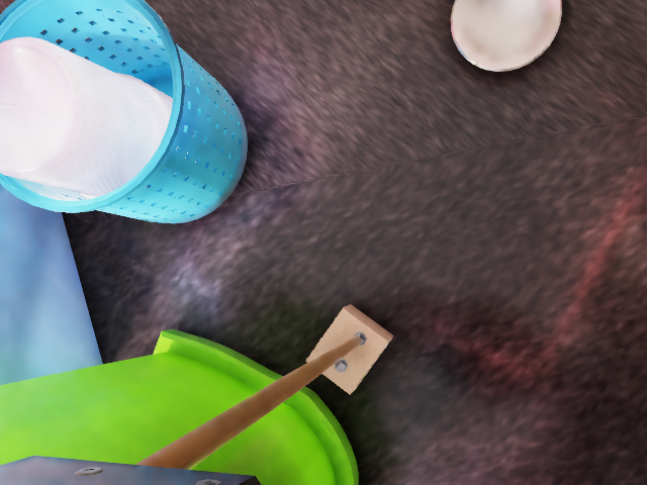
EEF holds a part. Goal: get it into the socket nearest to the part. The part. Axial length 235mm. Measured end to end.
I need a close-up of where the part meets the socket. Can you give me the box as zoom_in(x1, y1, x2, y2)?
zoom_in(300, 280, 410, 390)
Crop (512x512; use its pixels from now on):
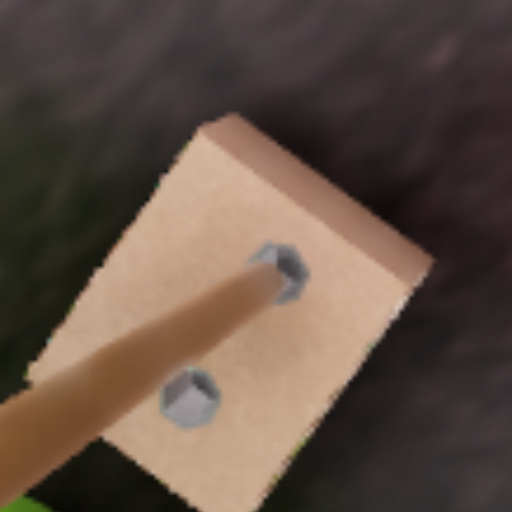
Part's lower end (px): [263, 282]
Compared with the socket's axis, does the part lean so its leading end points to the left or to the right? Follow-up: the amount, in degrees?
Right, 4°
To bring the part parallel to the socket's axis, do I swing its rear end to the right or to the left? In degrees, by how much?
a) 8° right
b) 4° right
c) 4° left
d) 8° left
b
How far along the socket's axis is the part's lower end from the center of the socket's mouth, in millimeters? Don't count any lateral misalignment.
Unclear from nearly end-on: roughly 0 to 11 mm. A side view would settle it.
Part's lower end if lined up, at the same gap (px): [276, 274]
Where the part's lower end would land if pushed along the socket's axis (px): [263, 281]
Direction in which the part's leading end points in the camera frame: [0.26, 0.00, 0.97]
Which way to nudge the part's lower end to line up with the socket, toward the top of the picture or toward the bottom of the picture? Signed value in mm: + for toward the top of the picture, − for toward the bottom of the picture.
0.8
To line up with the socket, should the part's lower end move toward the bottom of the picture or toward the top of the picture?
Up
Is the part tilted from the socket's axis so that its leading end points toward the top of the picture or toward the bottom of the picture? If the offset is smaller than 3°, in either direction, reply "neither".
neither
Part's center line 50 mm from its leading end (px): [137, 364]
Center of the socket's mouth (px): [276, 274]
